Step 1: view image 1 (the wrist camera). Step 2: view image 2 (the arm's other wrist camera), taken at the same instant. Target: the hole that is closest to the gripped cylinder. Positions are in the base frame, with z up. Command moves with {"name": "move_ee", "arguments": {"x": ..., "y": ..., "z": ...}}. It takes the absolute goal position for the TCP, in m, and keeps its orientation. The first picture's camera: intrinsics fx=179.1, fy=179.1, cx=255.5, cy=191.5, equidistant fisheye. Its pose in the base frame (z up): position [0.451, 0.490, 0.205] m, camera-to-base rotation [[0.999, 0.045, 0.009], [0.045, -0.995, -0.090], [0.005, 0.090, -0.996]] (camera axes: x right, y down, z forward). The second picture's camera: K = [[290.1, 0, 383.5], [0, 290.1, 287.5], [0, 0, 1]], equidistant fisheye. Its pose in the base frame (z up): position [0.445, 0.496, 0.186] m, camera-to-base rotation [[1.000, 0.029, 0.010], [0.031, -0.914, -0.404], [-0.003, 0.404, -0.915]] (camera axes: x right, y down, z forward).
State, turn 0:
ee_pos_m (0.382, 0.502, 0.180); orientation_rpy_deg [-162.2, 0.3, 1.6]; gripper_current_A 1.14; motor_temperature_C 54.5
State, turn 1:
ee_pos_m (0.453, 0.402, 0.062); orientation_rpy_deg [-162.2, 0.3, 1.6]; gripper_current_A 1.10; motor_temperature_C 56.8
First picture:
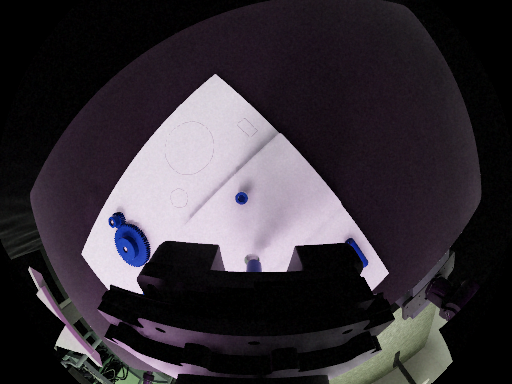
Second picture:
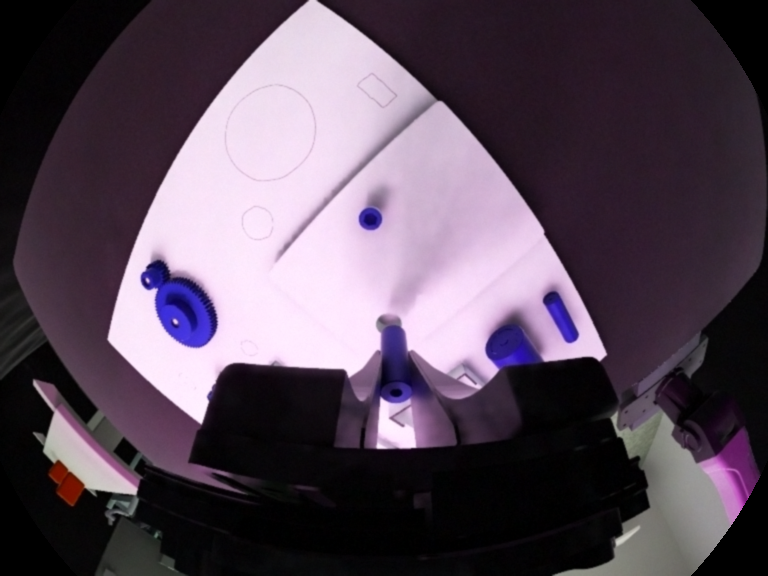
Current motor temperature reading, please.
56.8 C
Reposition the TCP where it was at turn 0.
{"name": "move_ee", "arguments": {"x": 0.382, "y": 0.502, "z": 0.180}}
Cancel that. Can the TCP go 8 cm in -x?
{"name": "move_ee", "arguments": {"x": 0.373, "y": 0.402, "z": 0.062}}
